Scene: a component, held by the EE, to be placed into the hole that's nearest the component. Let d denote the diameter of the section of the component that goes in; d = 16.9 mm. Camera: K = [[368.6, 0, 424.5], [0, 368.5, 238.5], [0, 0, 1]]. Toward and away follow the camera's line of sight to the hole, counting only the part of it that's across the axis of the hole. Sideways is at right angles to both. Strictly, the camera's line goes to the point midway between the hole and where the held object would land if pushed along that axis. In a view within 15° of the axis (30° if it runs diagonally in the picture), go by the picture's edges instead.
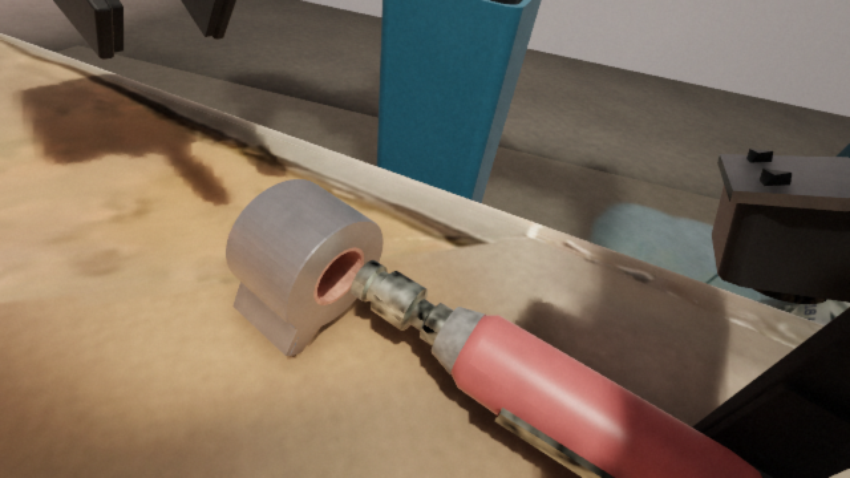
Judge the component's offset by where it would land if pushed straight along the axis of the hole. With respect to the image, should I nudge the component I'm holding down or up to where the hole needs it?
down
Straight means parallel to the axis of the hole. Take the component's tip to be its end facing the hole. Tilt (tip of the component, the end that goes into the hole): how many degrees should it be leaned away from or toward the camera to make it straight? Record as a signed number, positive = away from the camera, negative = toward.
2°
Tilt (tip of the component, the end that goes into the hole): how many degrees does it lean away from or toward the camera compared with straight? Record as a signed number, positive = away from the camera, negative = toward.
-2°
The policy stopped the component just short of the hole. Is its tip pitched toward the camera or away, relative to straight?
Its tip is pitched toward the camera.
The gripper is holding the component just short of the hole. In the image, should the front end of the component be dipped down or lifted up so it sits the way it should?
up
